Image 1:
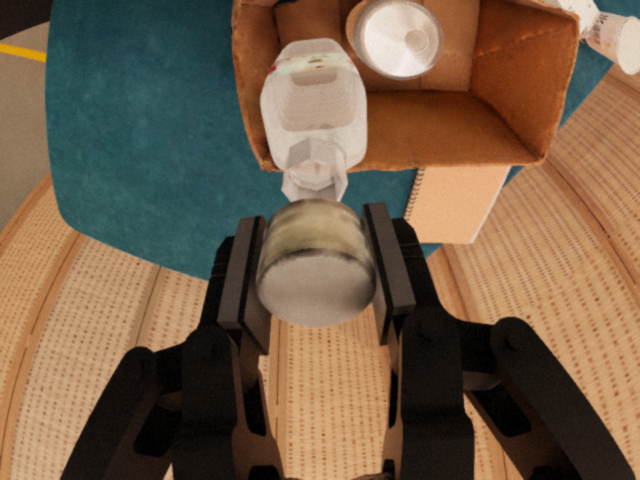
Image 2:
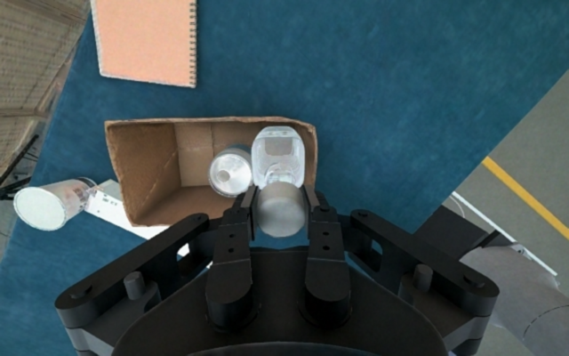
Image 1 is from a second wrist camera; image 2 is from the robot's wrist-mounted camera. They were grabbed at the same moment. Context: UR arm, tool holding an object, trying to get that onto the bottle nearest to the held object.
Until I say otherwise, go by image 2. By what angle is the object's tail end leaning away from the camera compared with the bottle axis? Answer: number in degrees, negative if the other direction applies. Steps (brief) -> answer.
Leading end at [280, 201]
20 mm back along its center line: [280, 219]
If it were straight, that would be at [280, 214]
The difference has a component of 4.8 px away from the camera
At about 1.44 px/mm, that's 4.8 / 1.44 = 3.3 mm
Its tail end leans asin(3.3 / 20) = 9° that way, so its leading end points towards the camera
So: +9

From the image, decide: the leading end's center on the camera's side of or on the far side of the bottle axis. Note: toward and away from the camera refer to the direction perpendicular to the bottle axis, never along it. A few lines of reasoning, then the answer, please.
Image 2: leading end at [280, 201], bottle at [280, 182]
Image 1: leading end at [315, 242], bottle at [314, 186]
Let g be the gap along the axis, d the offset away from image 2's camera, and s the offset to the right in image 2
s ≈ 0.0 mm
In image 2 it looks 12.9 mm out along the axis: 0.33 g + 0.94 d = 12.9
In image 1 it looks 17.2 mm out along the axis: 0.6 g - 0.8 d + 0.07 s = 17.2
Solving: g = 32.0 mm, d = 2.5 mm
So: far side

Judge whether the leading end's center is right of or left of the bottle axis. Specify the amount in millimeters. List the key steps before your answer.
Leading end at [280, 201], bottle at [280, 182]
Gap along the axis ≈ 31.9 mm
Pushed straight on, it lands at [280, 185]
Its miss has a component of 0.0 px right
Scale that way ≈ 1.19 px/mm
Offset = 0.0 / 1.19 = 0.0 mm
So: 0.0 mm
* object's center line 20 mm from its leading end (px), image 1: [316, 291]
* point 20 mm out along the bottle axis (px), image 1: [315, 221]
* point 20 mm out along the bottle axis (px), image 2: [280, 191]
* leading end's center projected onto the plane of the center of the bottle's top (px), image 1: [313, 181]
